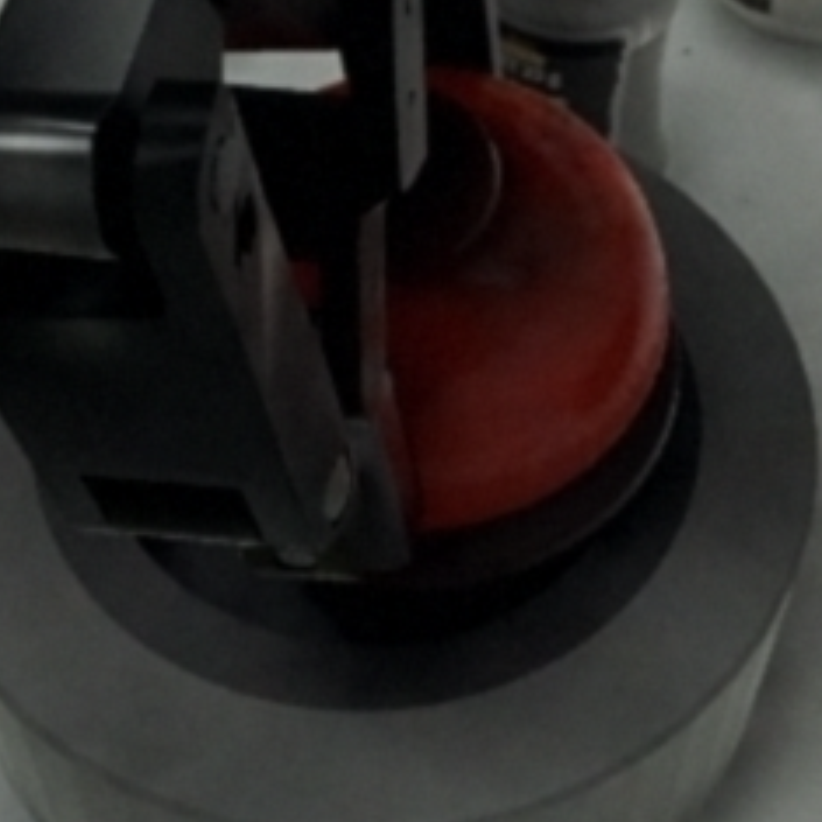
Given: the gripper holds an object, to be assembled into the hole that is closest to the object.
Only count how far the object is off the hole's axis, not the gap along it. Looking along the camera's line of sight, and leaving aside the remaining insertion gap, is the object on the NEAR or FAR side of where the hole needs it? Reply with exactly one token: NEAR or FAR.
FAR

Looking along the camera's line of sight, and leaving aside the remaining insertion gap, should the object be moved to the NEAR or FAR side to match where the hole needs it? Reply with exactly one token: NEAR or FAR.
NEAR

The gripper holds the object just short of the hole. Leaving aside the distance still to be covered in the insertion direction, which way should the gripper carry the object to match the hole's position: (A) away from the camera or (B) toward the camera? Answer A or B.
B

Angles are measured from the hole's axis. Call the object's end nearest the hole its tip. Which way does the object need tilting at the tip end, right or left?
Left

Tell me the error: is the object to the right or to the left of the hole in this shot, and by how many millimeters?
To the right, 7 millimeters

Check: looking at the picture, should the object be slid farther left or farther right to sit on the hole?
Farther left
